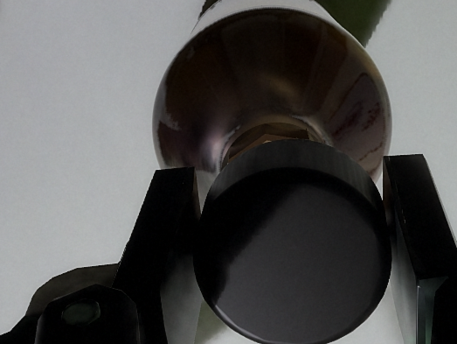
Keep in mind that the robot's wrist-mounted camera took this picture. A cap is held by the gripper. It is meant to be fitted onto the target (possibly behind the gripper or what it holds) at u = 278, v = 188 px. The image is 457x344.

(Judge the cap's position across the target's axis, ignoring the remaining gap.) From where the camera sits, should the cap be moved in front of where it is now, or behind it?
behind
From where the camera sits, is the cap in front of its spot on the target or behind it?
in front
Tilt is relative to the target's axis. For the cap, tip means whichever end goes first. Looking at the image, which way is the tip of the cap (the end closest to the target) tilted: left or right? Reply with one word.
right
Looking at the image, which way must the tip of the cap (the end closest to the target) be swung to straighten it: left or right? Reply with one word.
left
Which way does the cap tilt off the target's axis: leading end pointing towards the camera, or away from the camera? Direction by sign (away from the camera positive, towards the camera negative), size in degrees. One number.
-2.6
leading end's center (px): (293, 225)
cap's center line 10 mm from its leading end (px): (292, 250)
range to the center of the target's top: 17.7 cm
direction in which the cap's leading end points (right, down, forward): [0.08, -0.31, 0.95]
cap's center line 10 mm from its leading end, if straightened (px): (296, 247)
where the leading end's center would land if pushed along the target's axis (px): (284, 160)
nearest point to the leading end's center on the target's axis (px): (285, 261)
